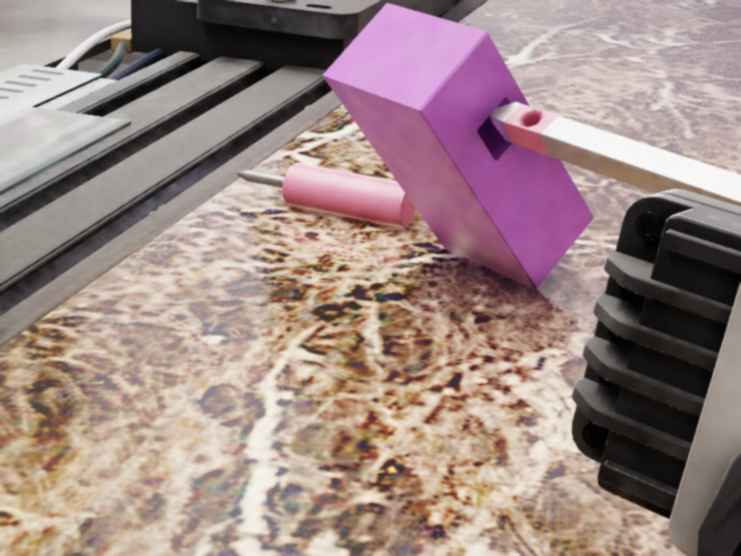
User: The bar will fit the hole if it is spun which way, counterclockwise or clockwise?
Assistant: counterclockwise
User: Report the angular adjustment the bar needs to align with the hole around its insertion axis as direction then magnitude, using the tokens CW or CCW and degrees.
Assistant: CCW 7
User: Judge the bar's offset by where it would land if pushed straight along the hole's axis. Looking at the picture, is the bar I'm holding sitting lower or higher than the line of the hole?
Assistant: higher
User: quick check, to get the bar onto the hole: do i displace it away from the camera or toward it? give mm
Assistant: away from the camera, 4.5 mm
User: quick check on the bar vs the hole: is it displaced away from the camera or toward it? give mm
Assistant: toward the camera, 4.5 mm
